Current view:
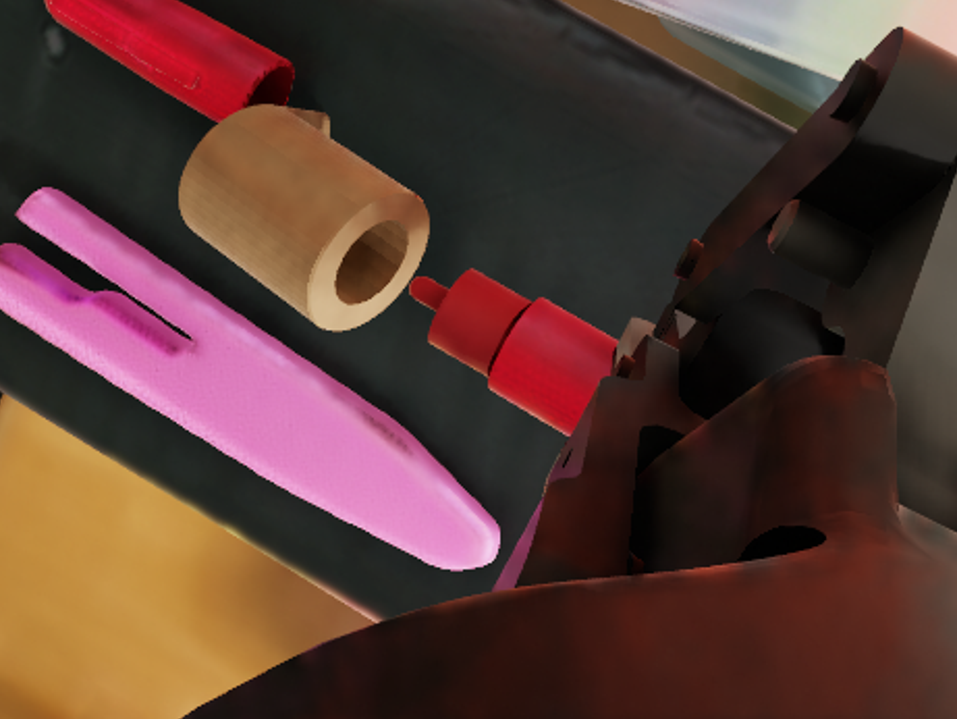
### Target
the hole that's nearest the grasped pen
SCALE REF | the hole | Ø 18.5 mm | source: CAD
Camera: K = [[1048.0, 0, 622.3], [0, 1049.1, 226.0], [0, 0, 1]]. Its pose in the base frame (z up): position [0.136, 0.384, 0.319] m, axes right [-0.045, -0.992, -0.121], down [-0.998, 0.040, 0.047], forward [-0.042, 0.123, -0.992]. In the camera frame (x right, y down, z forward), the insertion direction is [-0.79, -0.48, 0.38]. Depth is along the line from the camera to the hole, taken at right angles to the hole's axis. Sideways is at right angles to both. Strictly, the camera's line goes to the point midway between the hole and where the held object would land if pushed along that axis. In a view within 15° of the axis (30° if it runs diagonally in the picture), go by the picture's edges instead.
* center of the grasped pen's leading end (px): (411, 282)
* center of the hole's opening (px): (372, 262)
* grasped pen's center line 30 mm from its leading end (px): (553, 365)
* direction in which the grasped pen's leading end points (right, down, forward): [-0.86, -0.47, 0.17]
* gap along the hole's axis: 11.5 mm
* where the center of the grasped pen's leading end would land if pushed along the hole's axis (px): (366, 251)

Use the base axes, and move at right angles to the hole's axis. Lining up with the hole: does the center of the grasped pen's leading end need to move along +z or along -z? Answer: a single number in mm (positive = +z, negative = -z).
-3.4

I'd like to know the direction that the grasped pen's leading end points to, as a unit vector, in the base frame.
[0.50, 0.86, -0.09]

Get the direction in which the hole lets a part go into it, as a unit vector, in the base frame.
[0.50, 0.81, -0.30]

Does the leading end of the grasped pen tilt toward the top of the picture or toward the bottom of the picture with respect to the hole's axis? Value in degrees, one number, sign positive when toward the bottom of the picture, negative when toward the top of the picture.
4.6

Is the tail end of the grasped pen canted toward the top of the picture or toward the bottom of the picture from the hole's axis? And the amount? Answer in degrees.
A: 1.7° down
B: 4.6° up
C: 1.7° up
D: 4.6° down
B

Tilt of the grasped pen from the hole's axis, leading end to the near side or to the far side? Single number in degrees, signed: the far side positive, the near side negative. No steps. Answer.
-11.5

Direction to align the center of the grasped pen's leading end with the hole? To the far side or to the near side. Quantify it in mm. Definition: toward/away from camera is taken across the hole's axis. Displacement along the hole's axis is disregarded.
far side, 4.0 mm
